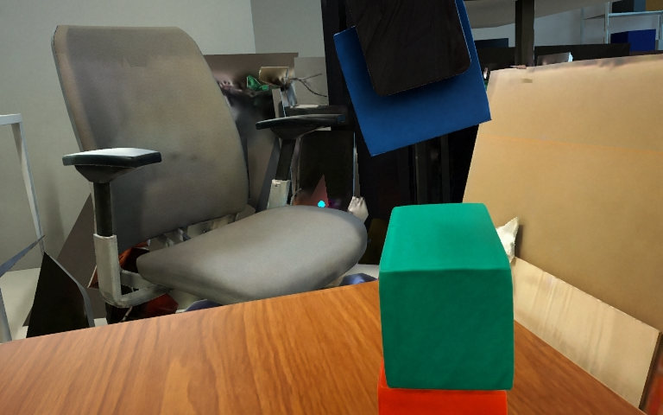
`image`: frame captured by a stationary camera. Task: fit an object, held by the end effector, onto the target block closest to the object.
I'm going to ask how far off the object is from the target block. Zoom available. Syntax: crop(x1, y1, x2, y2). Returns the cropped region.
crop(280, 30, 600, 350)
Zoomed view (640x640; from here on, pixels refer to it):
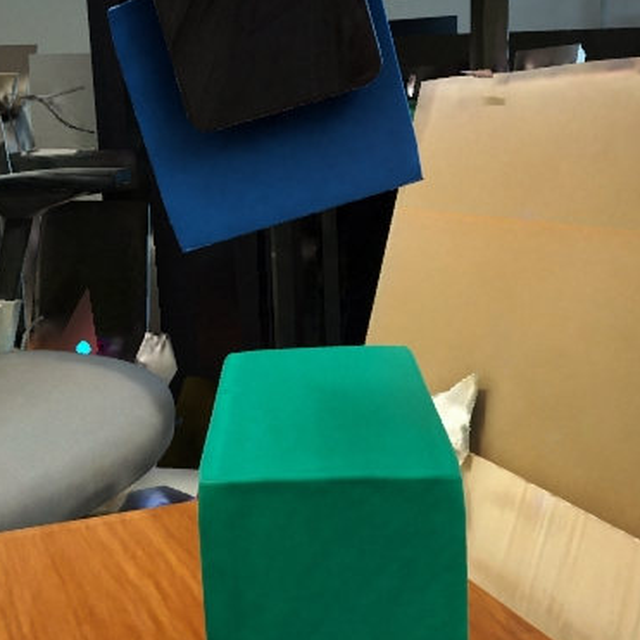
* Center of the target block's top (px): [321, 398]
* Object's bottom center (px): [297, 195]
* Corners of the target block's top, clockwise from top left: [224, 349], [410, 342], [471, 473], [192, 477]
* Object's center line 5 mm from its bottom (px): [286, 157]
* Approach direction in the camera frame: [0.08, 0.97, 0.23]
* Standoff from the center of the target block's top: 26.9 mm
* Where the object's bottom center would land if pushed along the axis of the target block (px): [305, 399]

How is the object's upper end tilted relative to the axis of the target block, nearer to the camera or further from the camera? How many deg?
Nearer, 5°

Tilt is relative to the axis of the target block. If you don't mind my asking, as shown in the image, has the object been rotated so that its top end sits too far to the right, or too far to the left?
Its top end sits 14° too far to the left.

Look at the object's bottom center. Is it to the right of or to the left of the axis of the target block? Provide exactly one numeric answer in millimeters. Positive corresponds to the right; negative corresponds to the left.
-2.1

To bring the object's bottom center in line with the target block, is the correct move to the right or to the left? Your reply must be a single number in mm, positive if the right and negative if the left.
2.1
